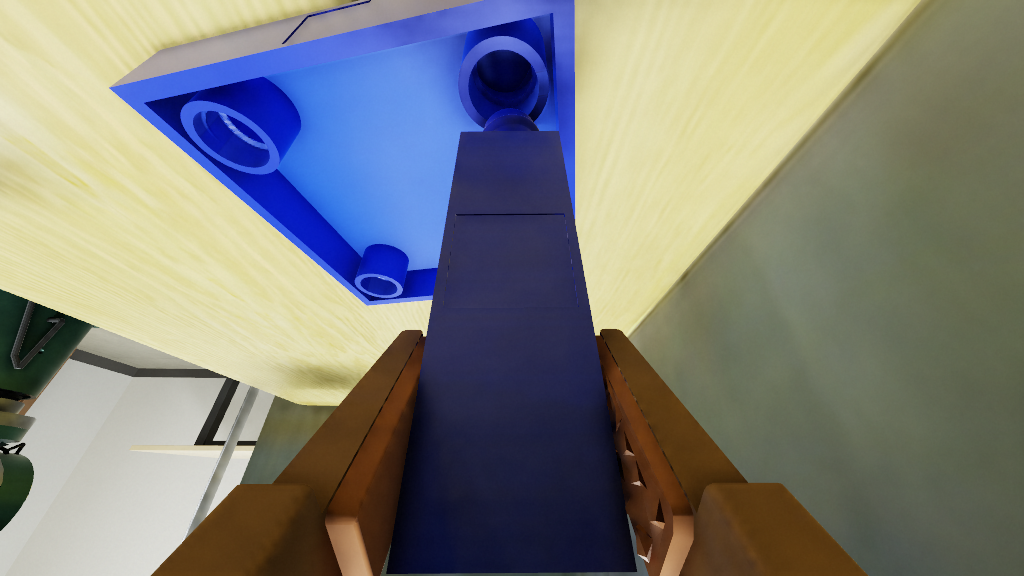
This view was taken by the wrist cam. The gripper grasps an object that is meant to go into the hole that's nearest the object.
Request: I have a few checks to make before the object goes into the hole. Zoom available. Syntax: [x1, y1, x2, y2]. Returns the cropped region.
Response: [350, 0, 740, 390]
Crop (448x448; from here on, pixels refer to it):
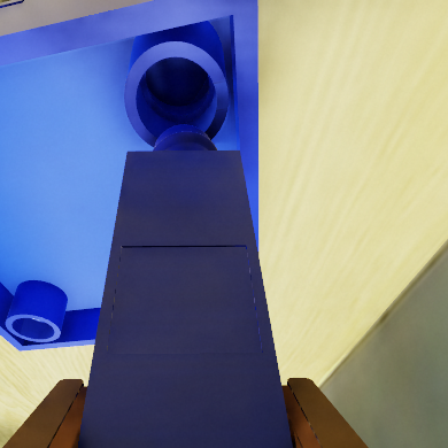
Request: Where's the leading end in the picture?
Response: (183, 155)
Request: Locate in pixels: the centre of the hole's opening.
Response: (176, 104)
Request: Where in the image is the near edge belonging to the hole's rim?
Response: (177, 56)
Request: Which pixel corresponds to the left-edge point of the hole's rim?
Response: (135, 102)
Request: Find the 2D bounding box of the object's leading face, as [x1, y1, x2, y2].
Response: [153, 123, 213, 182]
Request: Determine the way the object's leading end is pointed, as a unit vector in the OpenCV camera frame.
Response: [-0.01, -0.82, 0.58]
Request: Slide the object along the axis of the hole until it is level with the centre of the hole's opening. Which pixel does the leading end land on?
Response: (183, 150)
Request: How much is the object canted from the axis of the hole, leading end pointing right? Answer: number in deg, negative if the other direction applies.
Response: 0
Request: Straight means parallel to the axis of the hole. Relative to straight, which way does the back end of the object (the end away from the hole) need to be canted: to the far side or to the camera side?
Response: Far side
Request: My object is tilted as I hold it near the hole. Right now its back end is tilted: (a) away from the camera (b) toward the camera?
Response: b
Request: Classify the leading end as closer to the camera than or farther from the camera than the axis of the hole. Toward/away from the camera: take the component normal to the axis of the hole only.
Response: Farther
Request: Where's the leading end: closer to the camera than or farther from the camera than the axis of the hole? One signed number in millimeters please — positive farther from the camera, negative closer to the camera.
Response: 14.4
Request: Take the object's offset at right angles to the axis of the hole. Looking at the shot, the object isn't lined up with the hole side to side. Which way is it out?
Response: Right
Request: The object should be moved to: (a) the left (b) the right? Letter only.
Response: a
